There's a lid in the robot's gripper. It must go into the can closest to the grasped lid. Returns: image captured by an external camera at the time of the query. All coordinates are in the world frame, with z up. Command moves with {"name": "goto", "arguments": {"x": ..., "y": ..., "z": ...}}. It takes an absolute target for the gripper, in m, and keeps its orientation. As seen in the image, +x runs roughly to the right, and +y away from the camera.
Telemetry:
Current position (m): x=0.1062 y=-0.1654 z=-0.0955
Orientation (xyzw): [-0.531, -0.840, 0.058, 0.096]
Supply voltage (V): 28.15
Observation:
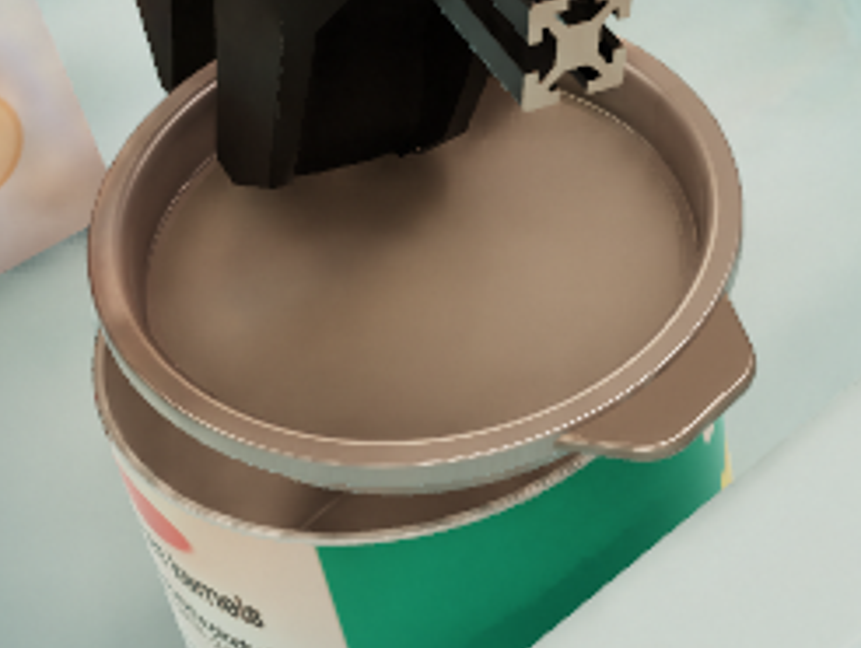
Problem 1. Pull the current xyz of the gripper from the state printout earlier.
x=0.1062 y=-0.1654 z=-0.0955
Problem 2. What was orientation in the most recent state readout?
[-0.531, -0.840, 0.058, 0.096]
